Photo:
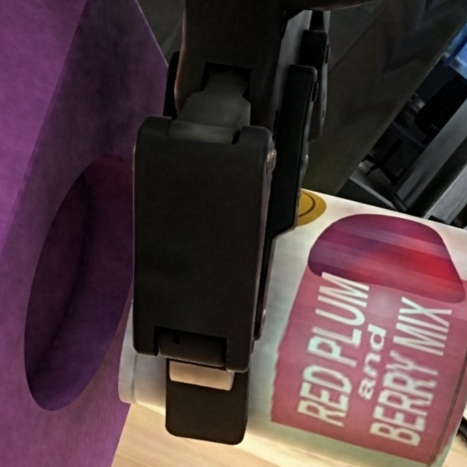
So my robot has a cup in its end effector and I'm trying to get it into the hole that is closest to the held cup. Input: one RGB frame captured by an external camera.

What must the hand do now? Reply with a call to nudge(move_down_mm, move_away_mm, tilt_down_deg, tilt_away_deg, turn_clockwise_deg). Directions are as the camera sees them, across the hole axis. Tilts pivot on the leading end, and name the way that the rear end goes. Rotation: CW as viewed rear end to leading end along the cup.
nudge(6.6, -10.2, -1, -9, 0)
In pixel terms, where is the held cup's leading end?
[157, 278]
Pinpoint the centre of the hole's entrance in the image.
[87, 283]
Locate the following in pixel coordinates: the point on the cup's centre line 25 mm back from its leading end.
[238, 300]
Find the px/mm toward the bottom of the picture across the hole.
3.4
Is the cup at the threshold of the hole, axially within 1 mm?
no
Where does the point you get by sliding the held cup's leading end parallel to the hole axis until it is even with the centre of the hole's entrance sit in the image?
[105, 264]
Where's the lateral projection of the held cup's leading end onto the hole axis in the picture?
[141, 297]
